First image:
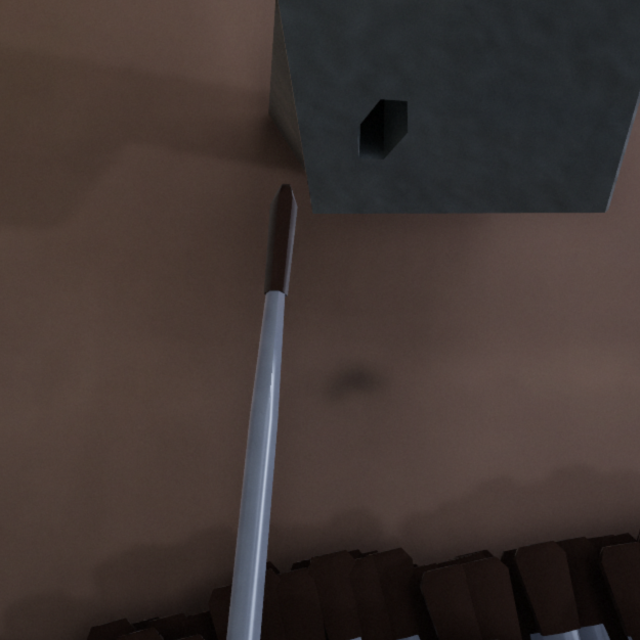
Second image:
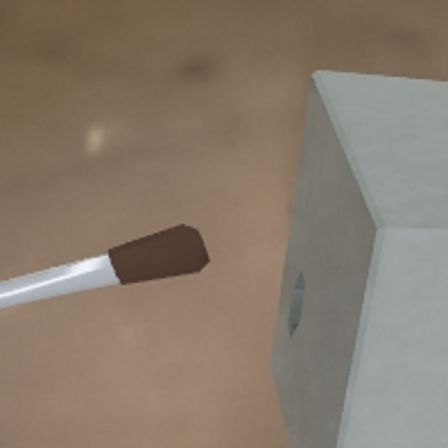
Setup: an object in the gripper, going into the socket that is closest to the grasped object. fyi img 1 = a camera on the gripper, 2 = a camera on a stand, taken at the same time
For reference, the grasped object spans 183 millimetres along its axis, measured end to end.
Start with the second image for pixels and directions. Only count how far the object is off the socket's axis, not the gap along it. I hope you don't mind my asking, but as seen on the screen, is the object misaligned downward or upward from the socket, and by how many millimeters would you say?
Upward, 6.2 mm
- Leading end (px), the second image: (204, 245)
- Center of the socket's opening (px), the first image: (382, 130)
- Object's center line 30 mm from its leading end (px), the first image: (254, 527)
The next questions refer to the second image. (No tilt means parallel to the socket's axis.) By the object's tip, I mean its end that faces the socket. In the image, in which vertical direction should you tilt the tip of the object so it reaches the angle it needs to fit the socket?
Down
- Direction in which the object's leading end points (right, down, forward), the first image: [0.10, -0.95, 0.28]
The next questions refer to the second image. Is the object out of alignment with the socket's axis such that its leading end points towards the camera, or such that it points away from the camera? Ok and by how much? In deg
Towards, 14.2 deg
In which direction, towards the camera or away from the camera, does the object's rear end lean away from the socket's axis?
Away
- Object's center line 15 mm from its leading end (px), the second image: (69, 278)
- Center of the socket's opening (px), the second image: (296, 304)
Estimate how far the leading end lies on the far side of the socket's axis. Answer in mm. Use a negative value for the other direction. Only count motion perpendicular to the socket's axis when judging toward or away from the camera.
6.6
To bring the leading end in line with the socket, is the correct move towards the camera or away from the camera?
Towards
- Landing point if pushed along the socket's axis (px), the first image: (292, 120)
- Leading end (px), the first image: (285, 190)
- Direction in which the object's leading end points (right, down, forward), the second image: [0.96, -0.25, 0.10]
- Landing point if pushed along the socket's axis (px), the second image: (285, 248)
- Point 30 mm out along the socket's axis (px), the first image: (376, 411)
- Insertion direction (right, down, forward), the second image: [0.93, 0.01, 0.36]
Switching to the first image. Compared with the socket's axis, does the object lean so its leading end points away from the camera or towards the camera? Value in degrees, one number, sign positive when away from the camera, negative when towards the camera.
-21.3
